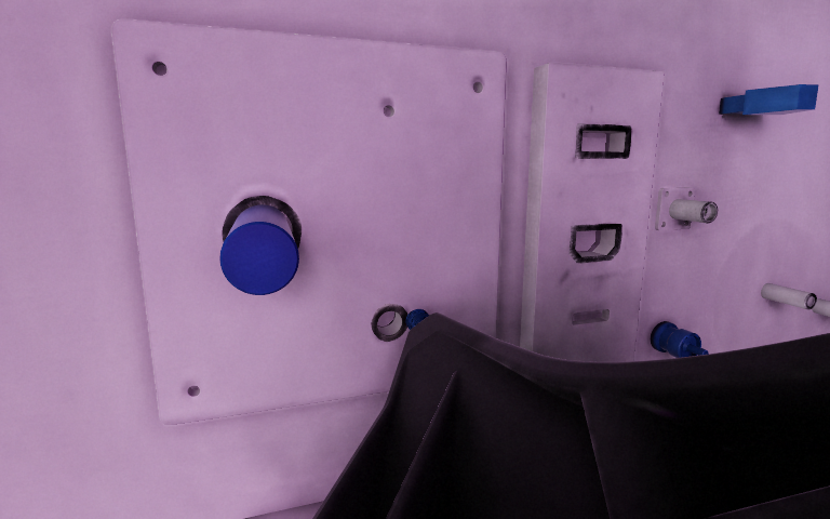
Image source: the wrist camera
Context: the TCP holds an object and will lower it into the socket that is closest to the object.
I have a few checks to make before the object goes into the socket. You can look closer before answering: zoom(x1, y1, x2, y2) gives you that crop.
zoom(330, 250, 470, 390)
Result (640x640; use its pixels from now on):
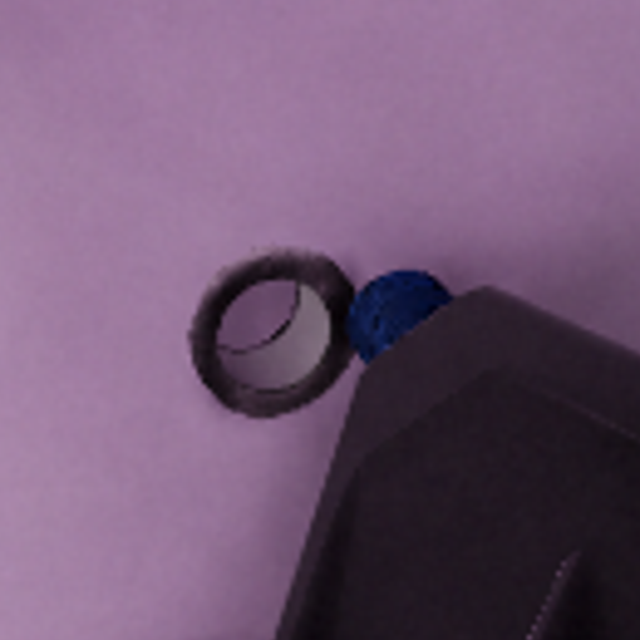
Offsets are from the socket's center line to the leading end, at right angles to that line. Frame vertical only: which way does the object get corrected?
Toward the bottom
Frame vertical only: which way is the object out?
Toward the top
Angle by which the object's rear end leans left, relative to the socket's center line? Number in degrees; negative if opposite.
+1
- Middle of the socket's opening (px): (275, 336)
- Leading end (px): (398, 317)
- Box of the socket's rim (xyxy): [218, 279, 331, 393]
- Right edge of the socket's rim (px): (332, 330)
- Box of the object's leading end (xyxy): [346, 265, 449, 368]
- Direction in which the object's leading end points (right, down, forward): [-0.29, -0.23, 0.93]
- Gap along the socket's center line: 0.0015 m
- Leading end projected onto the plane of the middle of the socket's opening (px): (392, 310)
